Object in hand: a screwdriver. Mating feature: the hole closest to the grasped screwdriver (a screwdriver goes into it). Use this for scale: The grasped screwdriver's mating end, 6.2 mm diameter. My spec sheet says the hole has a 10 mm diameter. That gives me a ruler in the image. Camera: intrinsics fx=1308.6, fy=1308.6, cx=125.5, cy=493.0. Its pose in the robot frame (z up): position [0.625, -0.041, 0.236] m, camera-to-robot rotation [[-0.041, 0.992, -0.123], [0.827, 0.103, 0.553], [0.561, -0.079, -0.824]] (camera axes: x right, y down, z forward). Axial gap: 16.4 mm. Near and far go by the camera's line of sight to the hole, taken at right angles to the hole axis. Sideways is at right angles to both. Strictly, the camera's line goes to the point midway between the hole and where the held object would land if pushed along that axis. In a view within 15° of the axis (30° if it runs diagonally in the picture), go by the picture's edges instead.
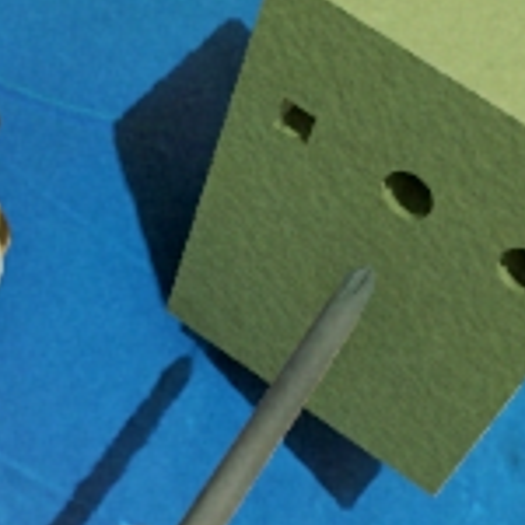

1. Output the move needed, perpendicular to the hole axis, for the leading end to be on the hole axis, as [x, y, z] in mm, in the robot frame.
[-2.5, -2.8, 0.3]
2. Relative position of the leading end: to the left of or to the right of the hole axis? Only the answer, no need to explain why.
Right
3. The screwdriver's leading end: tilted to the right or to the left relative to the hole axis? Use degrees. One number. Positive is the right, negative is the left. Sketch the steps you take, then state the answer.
Leading end at (370, 267)
50 mm back along its center line: (233, 477)
If it were straight, that would be at (206, 459)
The difference has a component of 32.3 px to the right
At about 6.56 px/mm, that's 32.3 / 6.56 = 4.9 mm
Its tail end leans asin(4.9 / 50) = 6° that way, so its leading end points to the left
Answer: -6
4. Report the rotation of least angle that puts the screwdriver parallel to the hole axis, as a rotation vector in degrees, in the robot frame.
[2, 2, -5]
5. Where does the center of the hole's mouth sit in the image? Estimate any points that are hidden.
(407, 195)
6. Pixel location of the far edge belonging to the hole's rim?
(394, 211)
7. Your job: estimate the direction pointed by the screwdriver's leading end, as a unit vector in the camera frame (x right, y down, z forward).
[0.50, -0.72, 0.48]
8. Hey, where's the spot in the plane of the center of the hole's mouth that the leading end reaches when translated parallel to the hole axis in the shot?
(417, 213)
